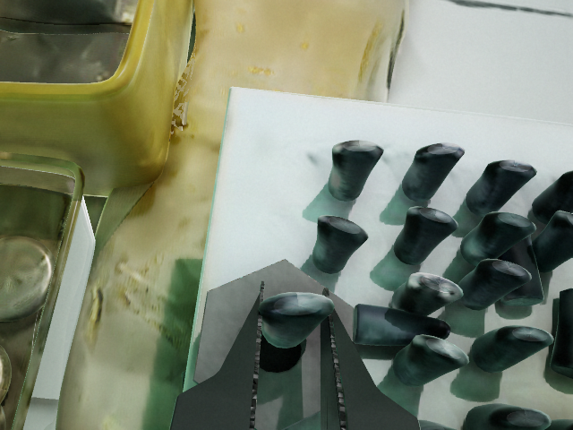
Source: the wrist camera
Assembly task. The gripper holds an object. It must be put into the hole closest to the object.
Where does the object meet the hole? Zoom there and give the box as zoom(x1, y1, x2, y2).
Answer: zoom(230, 250, 390, 410)
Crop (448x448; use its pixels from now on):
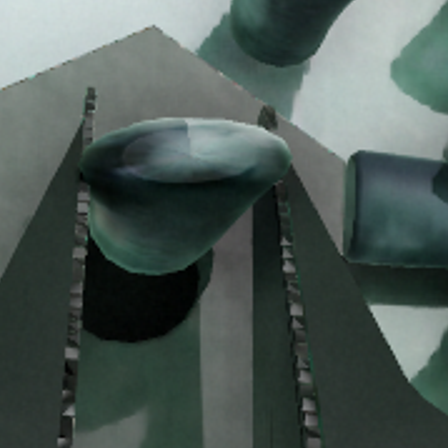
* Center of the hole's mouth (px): x=129, y=259
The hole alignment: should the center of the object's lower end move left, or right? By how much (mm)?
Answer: Left, 2 mm
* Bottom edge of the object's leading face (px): x=152, y=277
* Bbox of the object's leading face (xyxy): [86, 140, 218, 274]
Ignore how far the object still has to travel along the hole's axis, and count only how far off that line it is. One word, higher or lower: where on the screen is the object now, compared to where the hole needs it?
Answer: higher
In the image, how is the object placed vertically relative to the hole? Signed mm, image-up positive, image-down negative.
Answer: +4 mm
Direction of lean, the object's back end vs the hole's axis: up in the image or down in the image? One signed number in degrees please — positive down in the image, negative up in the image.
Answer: +1.9
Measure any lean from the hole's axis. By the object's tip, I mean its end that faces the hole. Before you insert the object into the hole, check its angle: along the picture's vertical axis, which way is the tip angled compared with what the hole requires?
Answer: Up
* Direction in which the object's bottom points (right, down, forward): [-0.10, 0.33, 0.94]
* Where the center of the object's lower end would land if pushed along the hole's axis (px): x=150, y=211
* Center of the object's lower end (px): x=152, y=206
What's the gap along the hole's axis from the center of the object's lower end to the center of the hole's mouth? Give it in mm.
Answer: Hard to tell when looking along the axis: about 0 to 8 mm. A side view would settle it.
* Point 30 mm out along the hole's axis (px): x=146, y=196
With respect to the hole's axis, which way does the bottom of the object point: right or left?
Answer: Left
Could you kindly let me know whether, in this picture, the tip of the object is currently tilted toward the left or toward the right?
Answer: The tip is tilted toward the left.
